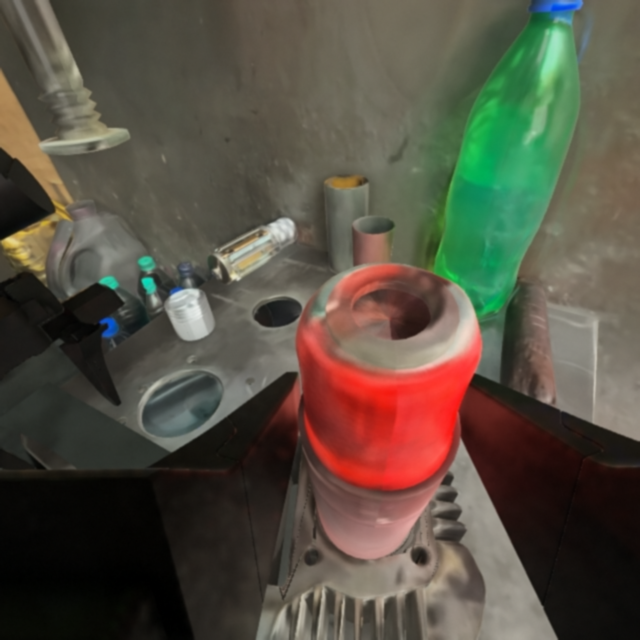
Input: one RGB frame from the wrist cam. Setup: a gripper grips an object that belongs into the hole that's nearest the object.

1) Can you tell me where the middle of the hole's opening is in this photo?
(362, 503)
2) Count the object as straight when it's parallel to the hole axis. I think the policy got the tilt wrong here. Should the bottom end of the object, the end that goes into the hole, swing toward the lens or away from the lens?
toward
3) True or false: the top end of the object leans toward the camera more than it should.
True
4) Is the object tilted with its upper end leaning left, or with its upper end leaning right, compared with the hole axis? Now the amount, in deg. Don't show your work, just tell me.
Right, 1°
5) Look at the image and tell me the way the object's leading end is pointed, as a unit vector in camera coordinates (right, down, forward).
[0.06, 0.68, 0.73]
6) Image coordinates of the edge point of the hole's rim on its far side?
(365, 459)
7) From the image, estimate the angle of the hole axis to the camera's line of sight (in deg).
20°
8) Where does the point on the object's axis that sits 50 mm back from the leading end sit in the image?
(369, 467)
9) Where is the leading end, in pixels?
(364, 503)
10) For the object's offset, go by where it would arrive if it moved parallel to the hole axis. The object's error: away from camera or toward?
Toward the camera.
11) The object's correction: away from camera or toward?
Away from the camera.
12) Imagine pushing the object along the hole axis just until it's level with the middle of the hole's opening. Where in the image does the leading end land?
(363, 508)
